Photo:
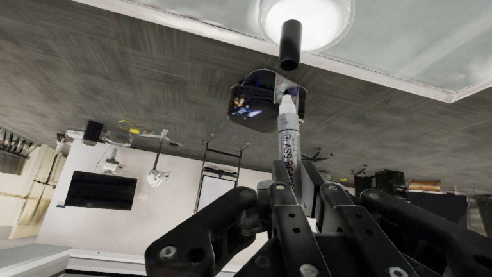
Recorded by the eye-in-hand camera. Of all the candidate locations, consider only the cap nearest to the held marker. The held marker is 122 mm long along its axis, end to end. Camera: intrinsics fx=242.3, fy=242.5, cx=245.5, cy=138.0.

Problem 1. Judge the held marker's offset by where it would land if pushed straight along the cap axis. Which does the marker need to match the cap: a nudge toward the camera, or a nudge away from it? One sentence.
It needs a nudge toward the camera.
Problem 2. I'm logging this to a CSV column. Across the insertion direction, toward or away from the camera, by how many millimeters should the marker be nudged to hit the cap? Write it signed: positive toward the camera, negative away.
9.7
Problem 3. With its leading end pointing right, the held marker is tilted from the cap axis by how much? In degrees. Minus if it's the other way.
-7
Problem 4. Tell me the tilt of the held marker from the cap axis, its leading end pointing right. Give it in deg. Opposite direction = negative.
-7
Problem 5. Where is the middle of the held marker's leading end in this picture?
[286, 89]
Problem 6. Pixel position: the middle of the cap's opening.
[288, 65]
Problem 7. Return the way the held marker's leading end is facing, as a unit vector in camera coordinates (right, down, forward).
[0.01, -0.94, 0.34]
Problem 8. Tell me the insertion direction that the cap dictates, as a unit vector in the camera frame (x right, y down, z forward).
[0.12, -0.94, 0.32]
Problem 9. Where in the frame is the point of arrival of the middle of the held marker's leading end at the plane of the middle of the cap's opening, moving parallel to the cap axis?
[287, 72]
